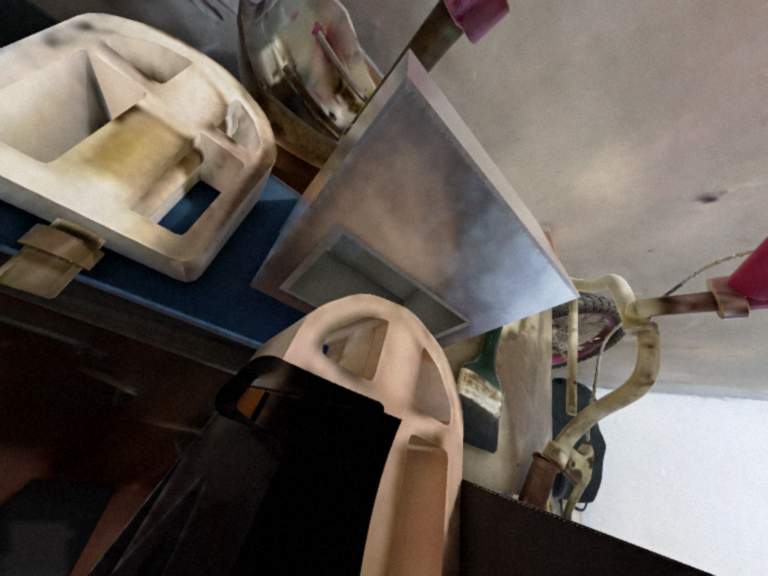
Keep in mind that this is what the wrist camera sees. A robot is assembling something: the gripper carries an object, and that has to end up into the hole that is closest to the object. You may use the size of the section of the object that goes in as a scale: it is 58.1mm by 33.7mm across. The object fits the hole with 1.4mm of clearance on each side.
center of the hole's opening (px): (380, 306)
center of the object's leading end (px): (377, 325)
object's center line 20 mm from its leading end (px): (361, 379)
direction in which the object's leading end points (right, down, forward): [0.24, -0.73, 0.64]
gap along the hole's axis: 9.3 mm
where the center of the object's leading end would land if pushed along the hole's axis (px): (380, 305)
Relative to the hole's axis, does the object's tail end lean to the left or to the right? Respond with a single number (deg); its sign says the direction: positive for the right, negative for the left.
-9
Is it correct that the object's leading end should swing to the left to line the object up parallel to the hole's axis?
yes
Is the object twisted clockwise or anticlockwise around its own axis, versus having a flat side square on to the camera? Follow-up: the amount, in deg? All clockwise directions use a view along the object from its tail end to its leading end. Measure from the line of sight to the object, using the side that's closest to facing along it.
clockwise, 32°
